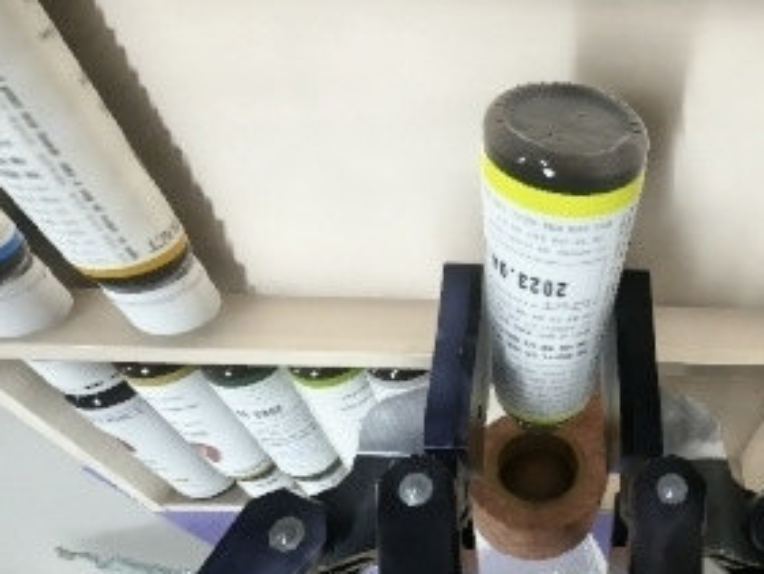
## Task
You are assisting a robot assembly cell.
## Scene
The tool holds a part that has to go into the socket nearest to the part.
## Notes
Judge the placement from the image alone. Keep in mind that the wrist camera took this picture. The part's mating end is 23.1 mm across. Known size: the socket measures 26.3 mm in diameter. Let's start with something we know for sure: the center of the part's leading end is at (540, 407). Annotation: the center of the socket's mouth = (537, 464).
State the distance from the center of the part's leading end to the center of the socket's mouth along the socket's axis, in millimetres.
34.0
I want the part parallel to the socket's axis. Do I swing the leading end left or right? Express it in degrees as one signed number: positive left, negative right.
-1
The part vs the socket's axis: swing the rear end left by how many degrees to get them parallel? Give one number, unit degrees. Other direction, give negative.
1
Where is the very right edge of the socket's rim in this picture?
(579, 467)
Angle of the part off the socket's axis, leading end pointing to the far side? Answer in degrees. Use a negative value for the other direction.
4
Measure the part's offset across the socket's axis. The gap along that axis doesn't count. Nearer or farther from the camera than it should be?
nearer
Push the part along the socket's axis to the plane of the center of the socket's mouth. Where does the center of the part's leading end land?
(535, 475)
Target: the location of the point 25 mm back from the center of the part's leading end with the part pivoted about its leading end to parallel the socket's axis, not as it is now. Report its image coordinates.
(545, 335)
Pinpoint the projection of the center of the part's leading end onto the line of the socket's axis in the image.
(543, 396)
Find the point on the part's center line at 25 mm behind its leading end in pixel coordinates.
(546, 341)
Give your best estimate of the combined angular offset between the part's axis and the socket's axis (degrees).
4
